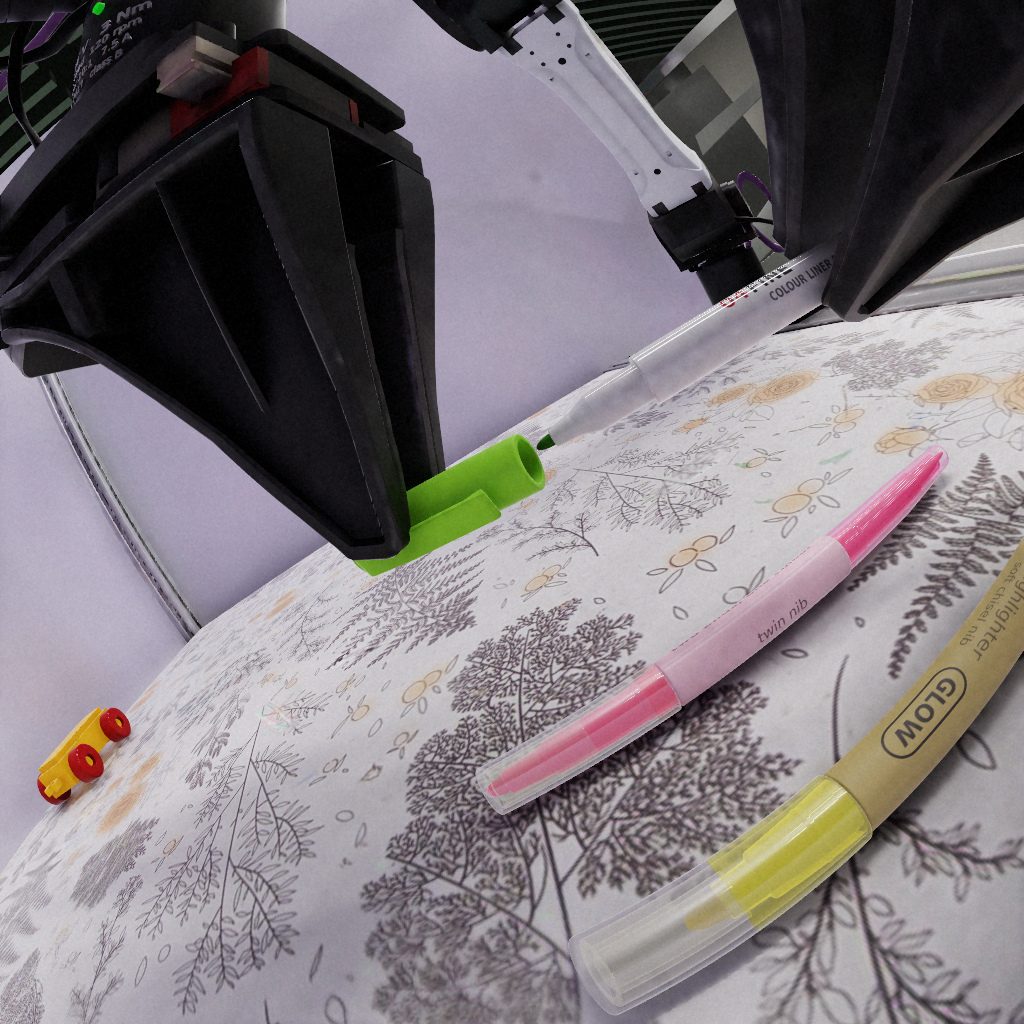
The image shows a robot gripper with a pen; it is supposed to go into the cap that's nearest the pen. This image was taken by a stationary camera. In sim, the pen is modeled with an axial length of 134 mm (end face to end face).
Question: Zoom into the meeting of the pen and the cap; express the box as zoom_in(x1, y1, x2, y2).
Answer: zoom_in(490, 320, 710, 540)
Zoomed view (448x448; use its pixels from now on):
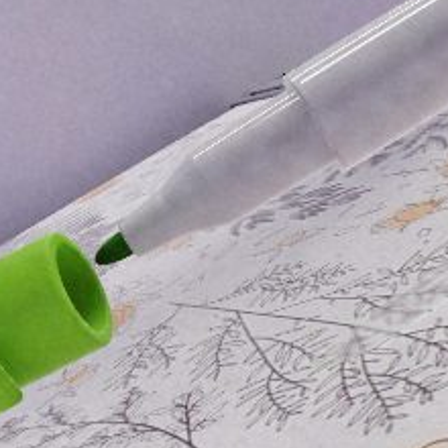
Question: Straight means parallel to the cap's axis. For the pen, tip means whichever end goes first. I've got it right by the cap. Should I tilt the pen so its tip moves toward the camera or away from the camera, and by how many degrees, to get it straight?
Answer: Tip away from the camera, 9°
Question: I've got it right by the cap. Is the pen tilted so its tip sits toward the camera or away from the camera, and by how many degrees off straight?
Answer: Tip toward the camera, 9°
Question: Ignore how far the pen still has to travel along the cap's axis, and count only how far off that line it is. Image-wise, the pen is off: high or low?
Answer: High
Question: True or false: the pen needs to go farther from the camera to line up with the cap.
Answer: False
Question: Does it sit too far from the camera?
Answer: Yes.
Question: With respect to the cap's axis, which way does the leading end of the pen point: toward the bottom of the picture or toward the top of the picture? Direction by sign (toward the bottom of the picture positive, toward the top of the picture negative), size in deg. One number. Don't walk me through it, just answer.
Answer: 6
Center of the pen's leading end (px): [95, 262]
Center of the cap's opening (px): [81, 287]
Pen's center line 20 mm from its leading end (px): [279, 145]
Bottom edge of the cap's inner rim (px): [103, 330]
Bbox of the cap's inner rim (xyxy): [55, 245, 106, 331]
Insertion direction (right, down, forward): [-0.84, 0.39, 0.38]
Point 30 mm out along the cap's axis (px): [394, 134]
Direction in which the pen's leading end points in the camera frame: [-0.83, 0.51, 0.23]
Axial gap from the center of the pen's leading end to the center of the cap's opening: 0.6 mm
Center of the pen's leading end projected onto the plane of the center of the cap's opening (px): [89, 265]
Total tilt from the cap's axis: 11°
